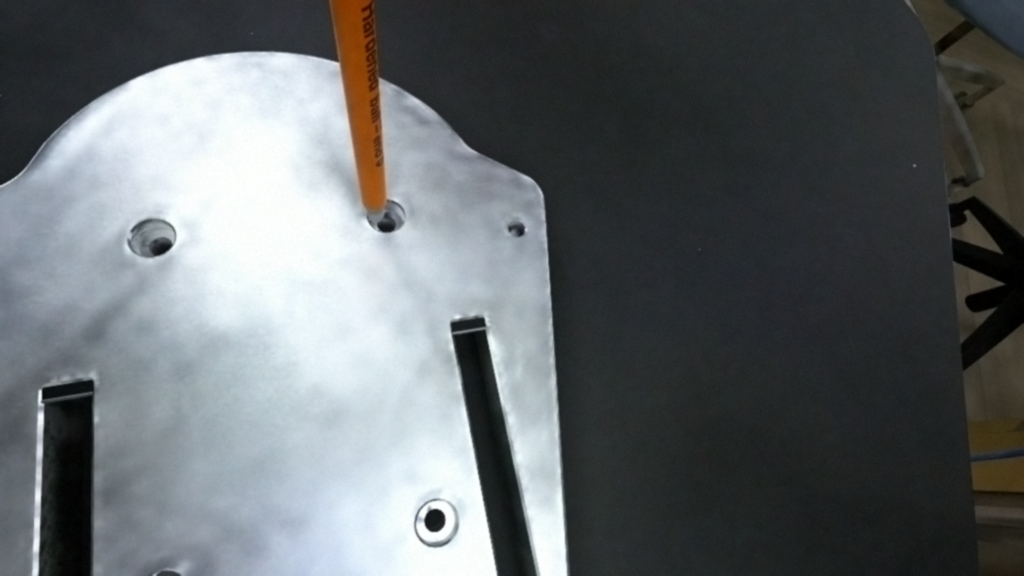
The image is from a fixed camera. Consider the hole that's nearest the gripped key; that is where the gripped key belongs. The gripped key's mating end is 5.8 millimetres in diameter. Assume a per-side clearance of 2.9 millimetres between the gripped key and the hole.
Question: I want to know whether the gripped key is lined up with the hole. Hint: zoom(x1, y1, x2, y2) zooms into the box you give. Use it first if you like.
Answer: zoom(330, 170, 430, 270)
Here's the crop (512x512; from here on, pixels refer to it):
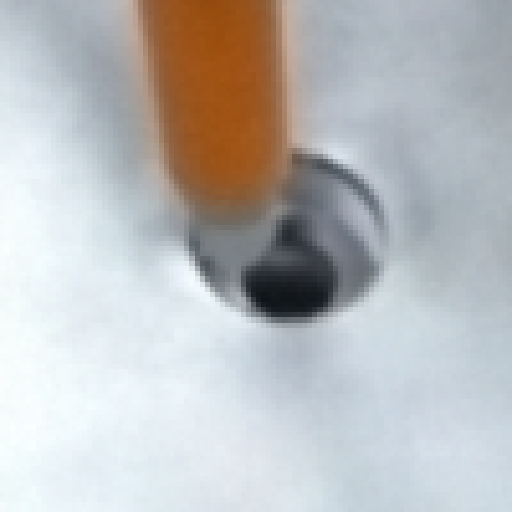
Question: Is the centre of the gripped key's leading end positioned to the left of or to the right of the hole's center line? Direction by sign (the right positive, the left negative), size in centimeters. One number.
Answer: -0.34
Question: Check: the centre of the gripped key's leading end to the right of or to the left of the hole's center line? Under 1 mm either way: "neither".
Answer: Left
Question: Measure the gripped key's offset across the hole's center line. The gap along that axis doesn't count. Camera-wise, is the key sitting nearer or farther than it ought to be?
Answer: nearer
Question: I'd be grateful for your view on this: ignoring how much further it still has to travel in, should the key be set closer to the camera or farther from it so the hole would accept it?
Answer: farther
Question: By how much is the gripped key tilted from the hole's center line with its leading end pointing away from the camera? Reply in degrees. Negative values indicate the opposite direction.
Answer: -1.3
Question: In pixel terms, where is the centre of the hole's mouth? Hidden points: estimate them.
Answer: (289, 236)
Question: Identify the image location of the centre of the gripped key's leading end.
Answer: (236, 241)
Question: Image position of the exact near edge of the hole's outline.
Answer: (291, 316)
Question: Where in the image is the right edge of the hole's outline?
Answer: (379, 237)
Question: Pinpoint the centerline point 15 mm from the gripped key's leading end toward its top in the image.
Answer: (222, 122)
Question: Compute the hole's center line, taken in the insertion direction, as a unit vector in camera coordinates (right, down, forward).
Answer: [-0.23, 0.33, 0.92]
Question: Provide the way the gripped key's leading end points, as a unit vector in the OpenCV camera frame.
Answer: [-0.19, 0.35, 0.92]
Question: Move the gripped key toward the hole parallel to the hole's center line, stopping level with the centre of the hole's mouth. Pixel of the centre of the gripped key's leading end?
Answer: (237, 278)
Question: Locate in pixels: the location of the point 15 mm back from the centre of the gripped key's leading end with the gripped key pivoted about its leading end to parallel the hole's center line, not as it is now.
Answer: (230, 127)
